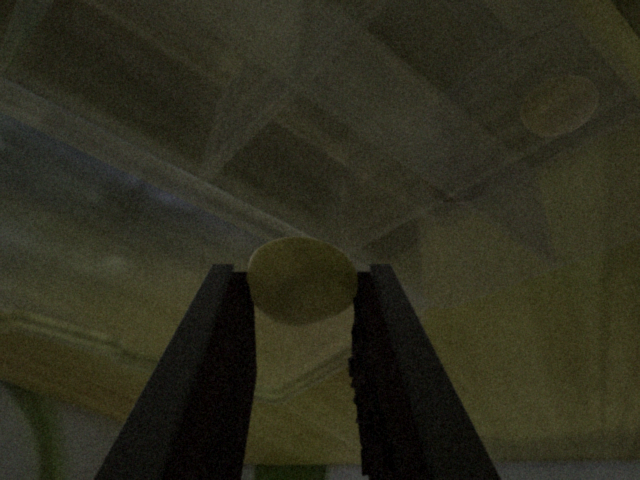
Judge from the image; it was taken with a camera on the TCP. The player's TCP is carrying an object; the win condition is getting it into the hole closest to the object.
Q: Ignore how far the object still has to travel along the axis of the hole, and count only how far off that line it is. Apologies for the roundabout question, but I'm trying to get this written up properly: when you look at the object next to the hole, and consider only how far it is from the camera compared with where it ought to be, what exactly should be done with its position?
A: Move it farther from the camera

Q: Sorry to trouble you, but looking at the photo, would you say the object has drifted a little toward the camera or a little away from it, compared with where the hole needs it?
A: toward

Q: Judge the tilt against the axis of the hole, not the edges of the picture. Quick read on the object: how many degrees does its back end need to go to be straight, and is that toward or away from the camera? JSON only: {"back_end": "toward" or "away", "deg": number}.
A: {"back_end": "away", "deg": 15}

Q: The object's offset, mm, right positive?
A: -2.7 mm

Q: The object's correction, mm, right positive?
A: 2.7 mm
